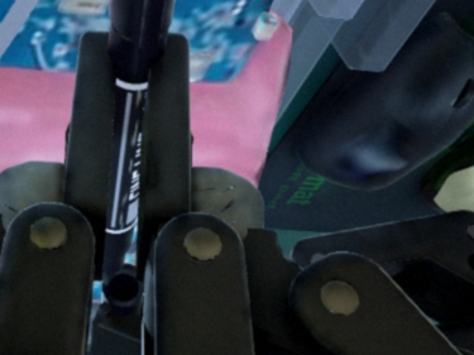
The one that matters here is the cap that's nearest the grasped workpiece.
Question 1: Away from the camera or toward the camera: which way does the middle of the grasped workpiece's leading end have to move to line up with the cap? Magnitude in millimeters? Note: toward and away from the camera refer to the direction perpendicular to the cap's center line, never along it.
0 mm

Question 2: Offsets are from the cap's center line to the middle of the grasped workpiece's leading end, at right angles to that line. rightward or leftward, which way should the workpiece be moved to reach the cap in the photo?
rightward

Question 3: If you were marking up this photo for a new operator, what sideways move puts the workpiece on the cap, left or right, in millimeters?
Right, 5 mm

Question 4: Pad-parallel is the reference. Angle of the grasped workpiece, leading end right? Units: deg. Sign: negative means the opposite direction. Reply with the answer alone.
-1

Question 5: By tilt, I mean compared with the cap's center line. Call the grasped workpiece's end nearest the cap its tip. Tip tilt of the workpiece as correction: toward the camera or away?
As correction, the tip should be tilted 6° toward the camera.

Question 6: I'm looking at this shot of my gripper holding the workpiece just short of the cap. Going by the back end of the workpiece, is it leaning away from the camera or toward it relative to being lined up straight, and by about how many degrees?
Toward the camera, 6°
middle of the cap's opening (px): [123, 287]
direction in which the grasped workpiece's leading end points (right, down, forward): [-0.06, 0.58, 0.81]
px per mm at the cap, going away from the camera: 3.5
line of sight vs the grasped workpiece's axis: 23°
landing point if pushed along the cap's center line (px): [106, 284]
